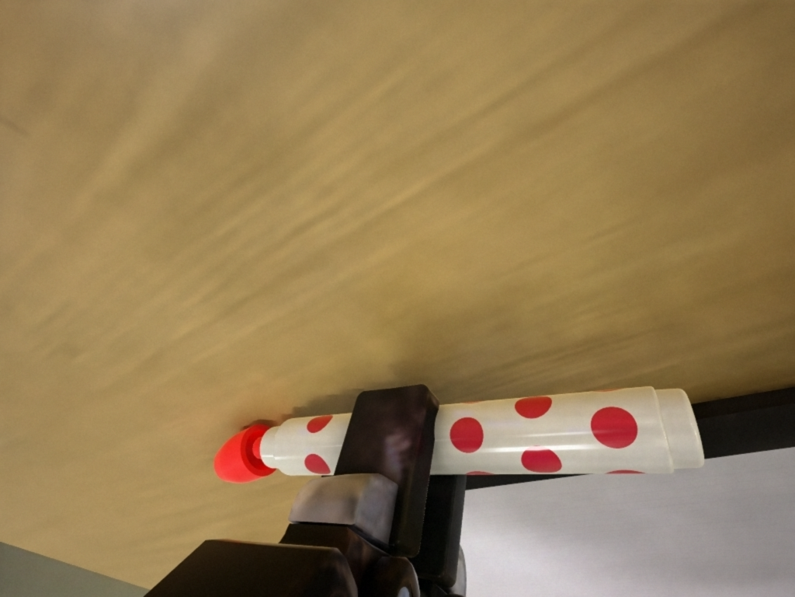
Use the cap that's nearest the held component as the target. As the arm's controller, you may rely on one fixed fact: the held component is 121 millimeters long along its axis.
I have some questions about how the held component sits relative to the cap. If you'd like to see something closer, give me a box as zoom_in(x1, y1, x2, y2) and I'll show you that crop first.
zoom_in(190, 350, 350, 510)
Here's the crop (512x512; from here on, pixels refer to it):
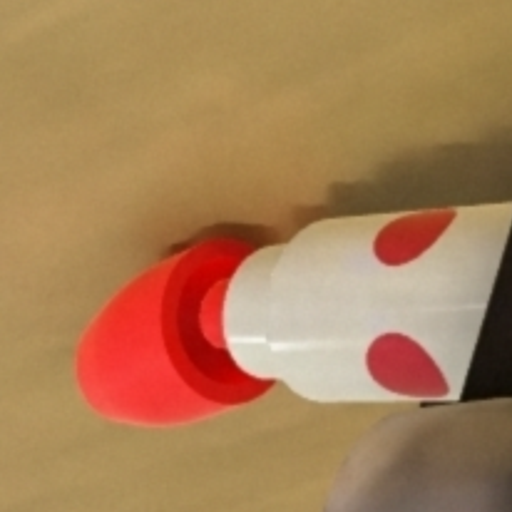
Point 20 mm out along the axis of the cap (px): (358, 265)

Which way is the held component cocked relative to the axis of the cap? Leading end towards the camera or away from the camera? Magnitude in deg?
Towards, 1°

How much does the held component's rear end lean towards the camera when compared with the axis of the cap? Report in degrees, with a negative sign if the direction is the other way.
-1
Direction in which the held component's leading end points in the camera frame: [-0.87, 0.20, 0.46]
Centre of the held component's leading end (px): (217, 313)
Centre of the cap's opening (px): (230, 319)
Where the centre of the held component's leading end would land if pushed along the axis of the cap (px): (193, 323)
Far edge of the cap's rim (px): (276, 299)
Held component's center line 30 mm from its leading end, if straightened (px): (423, 226)
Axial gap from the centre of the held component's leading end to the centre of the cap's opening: 4 mm

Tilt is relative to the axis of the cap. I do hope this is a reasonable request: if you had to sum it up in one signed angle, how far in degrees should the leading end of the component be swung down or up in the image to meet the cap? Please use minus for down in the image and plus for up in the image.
-14°

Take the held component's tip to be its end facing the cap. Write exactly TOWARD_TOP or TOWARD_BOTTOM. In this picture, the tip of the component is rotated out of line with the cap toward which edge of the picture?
TOWARD_TOP
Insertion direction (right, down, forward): [-0.79, 0.43, 0.44]

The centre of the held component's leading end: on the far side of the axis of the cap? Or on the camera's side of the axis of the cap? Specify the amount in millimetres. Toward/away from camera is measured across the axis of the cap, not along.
Camera's side, 5 mm

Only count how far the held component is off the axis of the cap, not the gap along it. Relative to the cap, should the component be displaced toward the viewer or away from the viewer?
Away from the viewer
